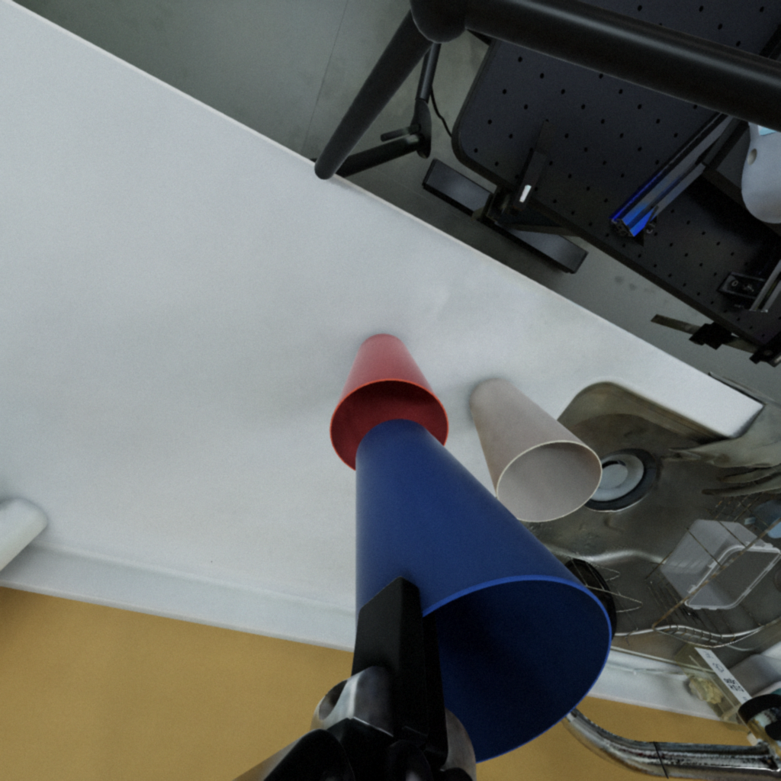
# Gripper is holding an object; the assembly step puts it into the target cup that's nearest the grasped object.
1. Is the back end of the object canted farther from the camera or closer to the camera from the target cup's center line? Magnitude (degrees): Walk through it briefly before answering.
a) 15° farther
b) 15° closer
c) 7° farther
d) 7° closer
Leading end at [395, 454]
50 mm back along its center line: [412, 494]
If it were straight, that would be at [401, 504]
The difference has a component of 7.3 px closer to the camera
At about 1.2 px/mm, that's 7.3 / 1.2 = 6.1 mm
Its back end leans asin(6.1 / 50) = 7° that way, so its leading end points farther from the camera
=> d
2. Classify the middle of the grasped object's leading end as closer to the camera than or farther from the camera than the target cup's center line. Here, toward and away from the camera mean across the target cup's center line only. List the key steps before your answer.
Leading end at [395, 454], target cup at [389, 432]
Gap along the axis ≈ 11.9 mm
Pushed straight in, it lands at [394, 444]
Its miss has a component of 12.7 px farther from the camera
Scale that way ≈ 1.07 px/mm
Offset = 12.7 / 1.07 = 11.9 mm
=> farther
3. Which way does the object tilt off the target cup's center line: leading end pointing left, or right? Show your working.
Leading end at [395, 454]
50 mm back along its center line: [412, 494]
If it were straight, that would be at [401, 504]
The difference has a component of 12.3 px right
At about 1.62 px/mm, that's 12.3 / 1.62 = 7.6 mm
Its back end leans asin(7.6 / 50) = 9° that way, so its leading end points left
=> left
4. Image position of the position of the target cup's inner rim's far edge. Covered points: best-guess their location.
[394, 477]
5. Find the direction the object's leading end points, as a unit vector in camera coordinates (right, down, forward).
[-0.19, -0.32, 0.93]
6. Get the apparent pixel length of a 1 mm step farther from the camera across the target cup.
1.1
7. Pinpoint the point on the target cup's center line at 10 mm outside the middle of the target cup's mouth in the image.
[390, 440]
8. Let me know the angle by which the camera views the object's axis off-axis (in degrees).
32
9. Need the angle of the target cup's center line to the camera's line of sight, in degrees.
34
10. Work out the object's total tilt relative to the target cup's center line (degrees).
11
